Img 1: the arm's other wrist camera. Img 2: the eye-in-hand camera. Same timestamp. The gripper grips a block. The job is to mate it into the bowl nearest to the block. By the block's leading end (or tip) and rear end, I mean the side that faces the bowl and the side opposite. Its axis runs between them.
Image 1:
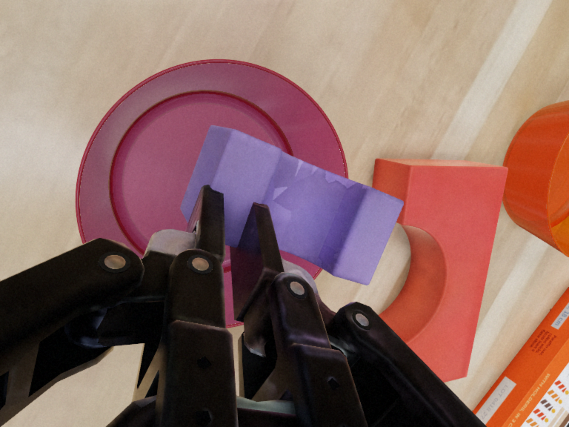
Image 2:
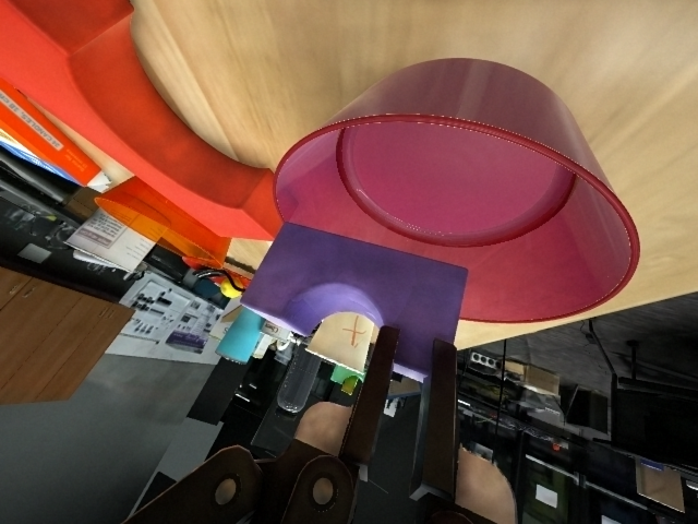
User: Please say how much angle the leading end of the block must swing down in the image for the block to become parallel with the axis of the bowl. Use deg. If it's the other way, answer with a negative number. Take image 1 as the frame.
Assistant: 0

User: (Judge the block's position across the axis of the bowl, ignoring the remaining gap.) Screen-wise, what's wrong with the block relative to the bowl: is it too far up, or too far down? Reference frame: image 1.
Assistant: It's too far up on the screen.
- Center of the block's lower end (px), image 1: [274, 196]
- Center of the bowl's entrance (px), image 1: [229, 205]
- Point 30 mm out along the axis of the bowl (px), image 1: [249, 224]
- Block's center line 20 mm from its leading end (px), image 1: [290, 206]
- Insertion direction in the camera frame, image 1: [-0.37, -0.25, 0.90]
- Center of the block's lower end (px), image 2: [370, 262]
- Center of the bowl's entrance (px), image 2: [411, 260]
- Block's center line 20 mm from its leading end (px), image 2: [355, 302]
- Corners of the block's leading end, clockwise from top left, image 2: [284, 219], [470, 266], [447, 300], [308, 259]
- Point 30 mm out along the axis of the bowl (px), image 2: [387, 333]
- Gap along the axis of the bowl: 0.8 mm
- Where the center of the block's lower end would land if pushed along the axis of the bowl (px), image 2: [371, 260]
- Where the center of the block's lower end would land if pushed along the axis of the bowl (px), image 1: [273, 195]
